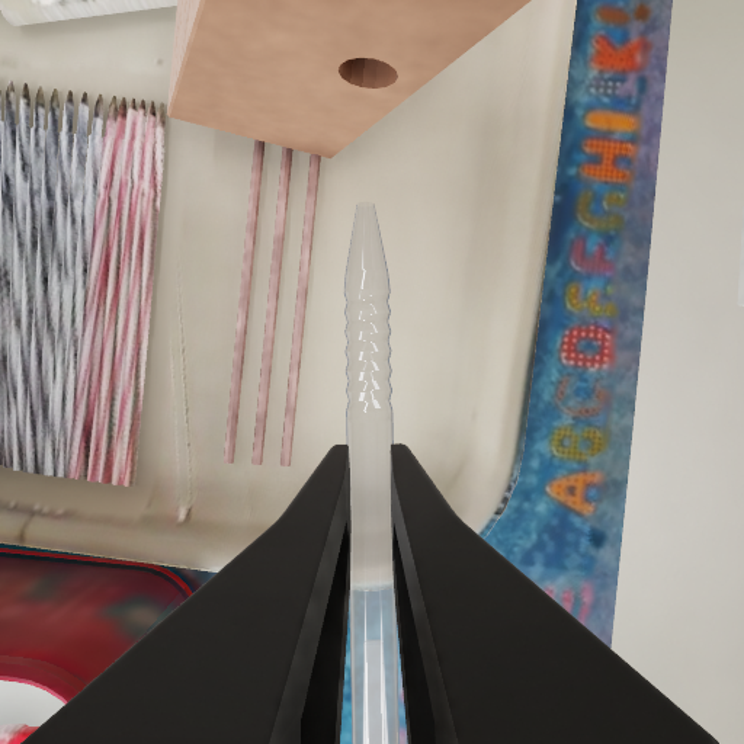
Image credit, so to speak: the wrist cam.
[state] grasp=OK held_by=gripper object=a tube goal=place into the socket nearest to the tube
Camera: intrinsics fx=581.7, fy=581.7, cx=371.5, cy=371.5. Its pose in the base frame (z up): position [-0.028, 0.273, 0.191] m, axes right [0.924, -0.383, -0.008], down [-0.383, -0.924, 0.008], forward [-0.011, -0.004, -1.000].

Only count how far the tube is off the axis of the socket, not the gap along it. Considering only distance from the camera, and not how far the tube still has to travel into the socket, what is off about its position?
It is too far from the camera

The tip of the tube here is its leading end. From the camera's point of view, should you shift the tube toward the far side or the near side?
The near side

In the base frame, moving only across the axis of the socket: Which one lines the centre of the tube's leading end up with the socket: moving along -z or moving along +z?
+z

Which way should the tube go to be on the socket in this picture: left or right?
left

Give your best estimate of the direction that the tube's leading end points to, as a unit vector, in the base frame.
[0.36, 0.93, -0.01]

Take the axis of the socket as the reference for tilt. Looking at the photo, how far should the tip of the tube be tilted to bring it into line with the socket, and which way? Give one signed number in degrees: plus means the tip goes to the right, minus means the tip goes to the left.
7°

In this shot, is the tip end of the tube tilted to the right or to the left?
It's tilted to the left.

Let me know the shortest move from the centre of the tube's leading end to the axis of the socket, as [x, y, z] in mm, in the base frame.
[-1.6, 0.8, 4.0]

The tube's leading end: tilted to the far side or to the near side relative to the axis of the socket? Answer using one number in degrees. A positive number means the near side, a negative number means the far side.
-1
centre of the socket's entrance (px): [368, 73]
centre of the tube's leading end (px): [365, 204]
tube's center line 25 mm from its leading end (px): [367, 326]
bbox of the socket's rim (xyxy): [338, 58, 397, 88]
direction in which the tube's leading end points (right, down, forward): [-0.02, -1.00, 0.00]
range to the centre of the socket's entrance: 12.9 cm
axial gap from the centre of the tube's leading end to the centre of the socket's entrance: 24.4 mm
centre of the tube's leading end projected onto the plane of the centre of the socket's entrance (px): [377, 84]
